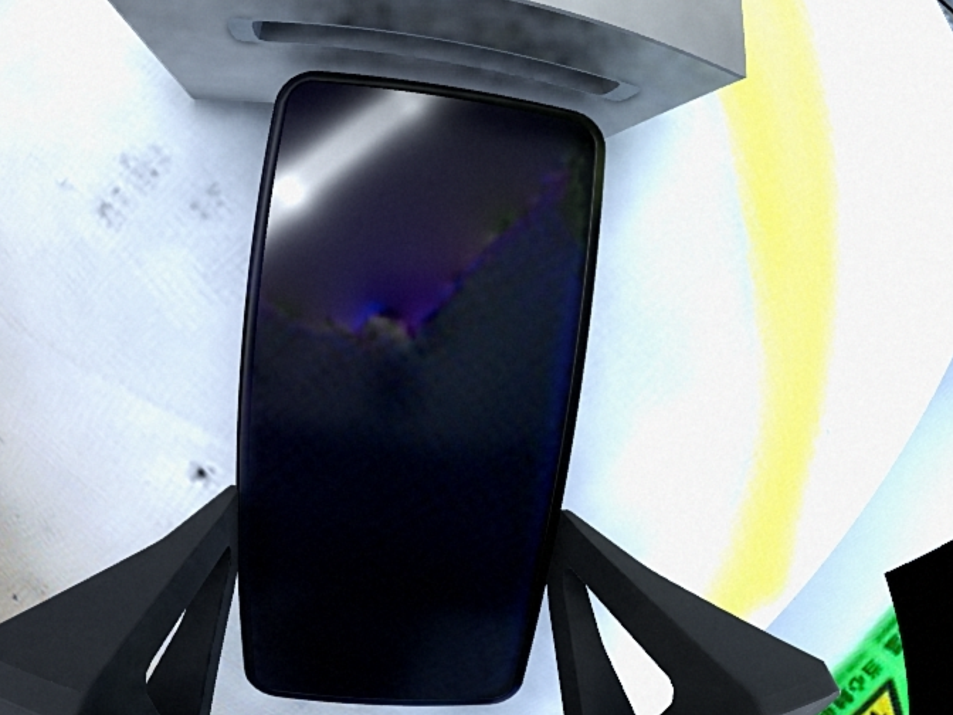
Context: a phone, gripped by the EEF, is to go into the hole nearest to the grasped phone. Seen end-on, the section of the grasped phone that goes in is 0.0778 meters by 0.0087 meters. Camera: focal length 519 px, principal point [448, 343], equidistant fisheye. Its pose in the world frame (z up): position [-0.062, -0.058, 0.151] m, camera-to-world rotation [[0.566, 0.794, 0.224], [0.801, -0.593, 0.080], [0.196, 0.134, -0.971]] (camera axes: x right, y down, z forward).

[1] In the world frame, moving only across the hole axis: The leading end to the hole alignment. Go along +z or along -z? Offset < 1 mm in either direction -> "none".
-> +z
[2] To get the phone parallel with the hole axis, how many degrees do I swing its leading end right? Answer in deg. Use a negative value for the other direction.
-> -1
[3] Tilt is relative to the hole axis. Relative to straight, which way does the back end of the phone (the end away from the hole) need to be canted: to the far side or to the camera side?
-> Far side
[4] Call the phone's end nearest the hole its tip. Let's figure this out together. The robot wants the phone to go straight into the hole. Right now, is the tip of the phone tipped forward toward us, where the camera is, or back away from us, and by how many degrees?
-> Back away from us, 2 degrees.
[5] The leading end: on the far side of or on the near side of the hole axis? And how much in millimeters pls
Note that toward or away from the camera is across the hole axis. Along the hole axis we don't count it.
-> Far side, 14 mm
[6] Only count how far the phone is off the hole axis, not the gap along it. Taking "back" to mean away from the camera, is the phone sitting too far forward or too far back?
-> too far back
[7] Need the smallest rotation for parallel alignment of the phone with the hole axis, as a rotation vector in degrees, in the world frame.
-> [1, 2, 1]
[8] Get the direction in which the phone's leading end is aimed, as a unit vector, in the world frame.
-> [-0.74, 0.67, -0.04]
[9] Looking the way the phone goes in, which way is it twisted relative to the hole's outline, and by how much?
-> Counterclockwise, 4°
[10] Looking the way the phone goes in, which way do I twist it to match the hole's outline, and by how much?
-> Clockwise, 4°
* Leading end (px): [448, 90]
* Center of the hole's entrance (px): [442, 50]
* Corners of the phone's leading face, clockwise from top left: [298, 66], [595, 113], [582, 123], [302, 80]
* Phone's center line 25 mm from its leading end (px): [435, 191]
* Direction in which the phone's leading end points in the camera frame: [0.12, -0.99, -0.07]
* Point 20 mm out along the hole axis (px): [431, 138]
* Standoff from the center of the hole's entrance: 3 mm
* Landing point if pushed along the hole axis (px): [450, 76]
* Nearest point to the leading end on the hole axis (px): [440, 65]
